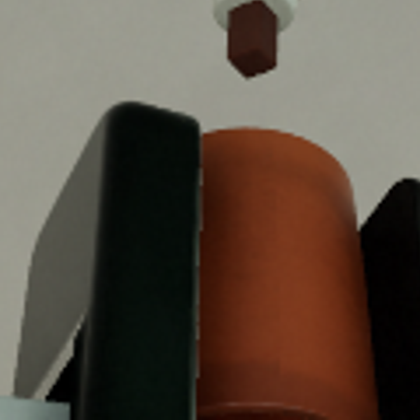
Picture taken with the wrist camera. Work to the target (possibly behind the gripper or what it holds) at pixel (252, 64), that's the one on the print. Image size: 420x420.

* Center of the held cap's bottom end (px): (245, 198)
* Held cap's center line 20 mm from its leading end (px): (246, 410)
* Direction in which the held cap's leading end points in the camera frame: [-0.03, -0.64, 0.77]
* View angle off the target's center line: 51°
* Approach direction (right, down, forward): [0.00, -0.71, 0.71]
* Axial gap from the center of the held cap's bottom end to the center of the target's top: 15 mm
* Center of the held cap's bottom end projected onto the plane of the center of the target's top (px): (250, 63)

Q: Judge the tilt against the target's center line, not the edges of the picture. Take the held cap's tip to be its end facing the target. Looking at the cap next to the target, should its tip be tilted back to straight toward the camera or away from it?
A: Its tip should be tilted back toward the camera.

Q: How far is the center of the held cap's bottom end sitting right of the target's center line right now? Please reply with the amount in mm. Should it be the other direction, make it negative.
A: 0

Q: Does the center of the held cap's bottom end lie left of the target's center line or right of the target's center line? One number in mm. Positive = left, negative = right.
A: 0

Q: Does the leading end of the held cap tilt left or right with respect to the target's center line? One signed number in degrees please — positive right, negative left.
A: -2
